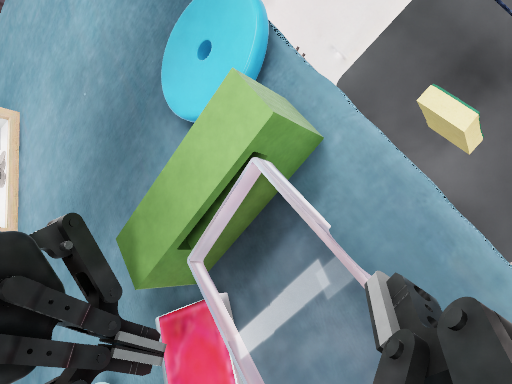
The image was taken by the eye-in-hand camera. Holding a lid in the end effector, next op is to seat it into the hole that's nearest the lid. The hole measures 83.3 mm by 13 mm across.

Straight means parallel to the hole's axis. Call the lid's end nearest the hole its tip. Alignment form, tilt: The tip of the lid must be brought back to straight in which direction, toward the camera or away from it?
The tip must be brought back 9.7° toward the camera.
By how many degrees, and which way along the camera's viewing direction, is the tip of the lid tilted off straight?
9.7° away from the camera
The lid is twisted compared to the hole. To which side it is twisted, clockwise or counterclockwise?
Counterclockwise
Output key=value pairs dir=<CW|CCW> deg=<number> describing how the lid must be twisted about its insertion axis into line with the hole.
dir=CW deg=1.8
